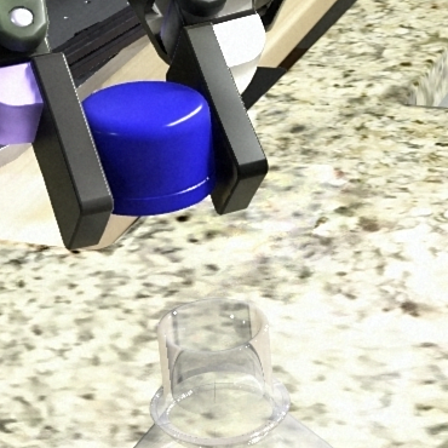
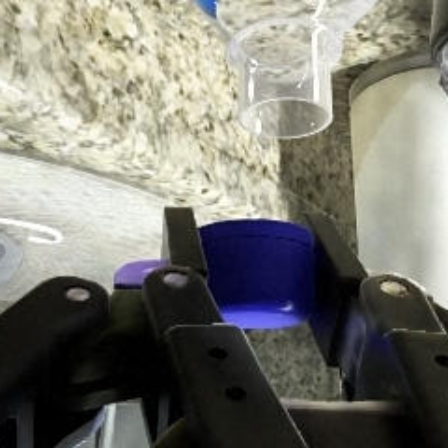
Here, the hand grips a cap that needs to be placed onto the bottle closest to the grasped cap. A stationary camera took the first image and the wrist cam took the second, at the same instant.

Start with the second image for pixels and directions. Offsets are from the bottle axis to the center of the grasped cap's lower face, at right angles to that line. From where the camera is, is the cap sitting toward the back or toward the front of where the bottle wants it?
front
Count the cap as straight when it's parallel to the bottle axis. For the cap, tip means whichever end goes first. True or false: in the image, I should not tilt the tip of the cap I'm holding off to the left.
True
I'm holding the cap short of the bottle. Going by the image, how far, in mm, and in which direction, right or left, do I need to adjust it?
8.9 mm, right
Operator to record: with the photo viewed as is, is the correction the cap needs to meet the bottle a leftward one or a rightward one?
Rightward
